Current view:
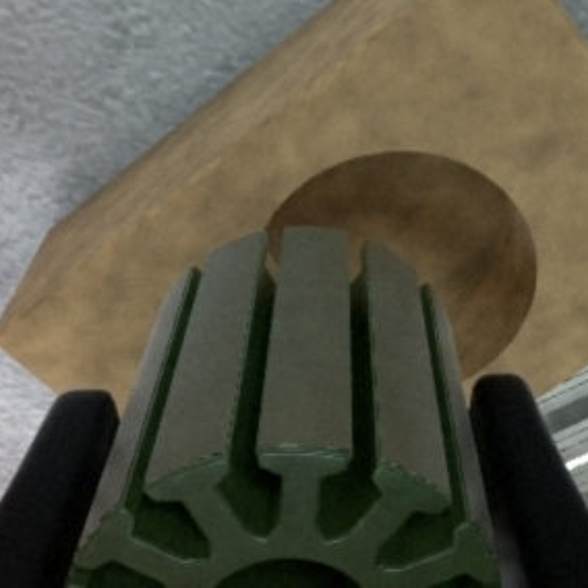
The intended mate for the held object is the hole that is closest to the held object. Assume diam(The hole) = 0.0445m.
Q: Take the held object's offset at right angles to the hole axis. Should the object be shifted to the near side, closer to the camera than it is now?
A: No

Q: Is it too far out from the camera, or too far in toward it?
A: Too far in toward the camera, 2.0 mm.

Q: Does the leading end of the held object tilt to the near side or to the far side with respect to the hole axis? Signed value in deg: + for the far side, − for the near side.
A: 1

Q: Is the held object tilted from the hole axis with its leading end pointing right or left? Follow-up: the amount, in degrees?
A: right, 2 deg

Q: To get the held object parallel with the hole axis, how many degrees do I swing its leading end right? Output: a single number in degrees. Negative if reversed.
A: -2

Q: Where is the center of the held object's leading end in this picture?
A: (304, 359)

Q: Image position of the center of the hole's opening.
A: (396, 283)

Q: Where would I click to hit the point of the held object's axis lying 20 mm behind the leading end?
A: (297, 460)

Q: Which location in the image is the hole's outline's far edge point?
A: (402, 399)

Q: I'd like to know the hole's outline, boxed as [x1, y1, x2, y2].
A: [250, 151, 536, 400]

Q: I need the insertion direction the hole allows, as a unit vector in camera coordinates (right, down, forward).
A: [-0.10, -0.41, 0.91]

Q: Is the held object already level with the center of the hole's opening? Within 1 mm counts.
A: no

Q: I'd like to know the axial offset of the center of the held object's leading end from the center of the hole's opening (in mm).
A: 20.6 mm

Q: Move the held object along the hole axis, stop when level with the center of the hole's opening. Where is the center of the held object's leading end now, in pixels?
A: (304, 280)
